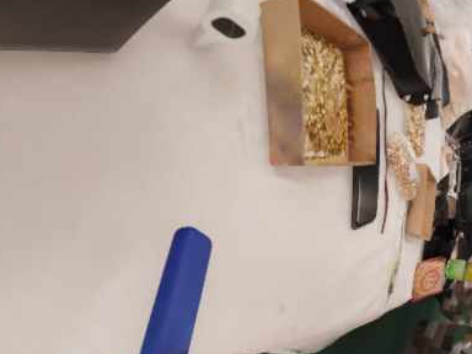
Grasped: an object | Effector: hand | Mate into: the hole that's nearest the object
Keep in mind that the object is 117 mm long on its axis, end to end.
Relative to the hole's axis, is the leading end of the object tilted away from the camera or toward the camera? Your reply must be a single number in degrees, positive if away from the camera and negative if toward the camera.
29

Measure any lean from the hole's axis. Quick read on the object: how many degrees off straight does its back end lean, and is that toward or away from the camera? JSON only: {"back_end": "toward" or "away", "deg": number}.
{"back_end": "toward", "deg": 29}

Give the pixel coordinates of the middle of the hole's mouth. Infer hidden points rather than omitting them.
(228, 28)

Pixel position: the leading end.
(195, 231)

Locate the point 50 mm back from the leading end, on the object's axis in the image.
(169, 331)

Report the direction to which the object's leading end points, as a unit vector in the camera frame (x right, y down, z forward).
[0.21, -0.79, 0.58]

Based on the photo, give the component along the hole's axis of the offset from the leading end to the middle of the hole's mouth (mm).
118.8 mm

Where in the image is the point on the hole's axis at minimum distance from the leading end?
(171, 225)

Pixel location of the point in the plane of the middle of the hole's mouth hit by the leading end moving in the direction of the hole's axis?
(247, 33)

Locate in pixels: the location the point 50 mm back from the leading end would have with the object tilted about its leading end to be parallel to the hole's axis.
(169, 325)
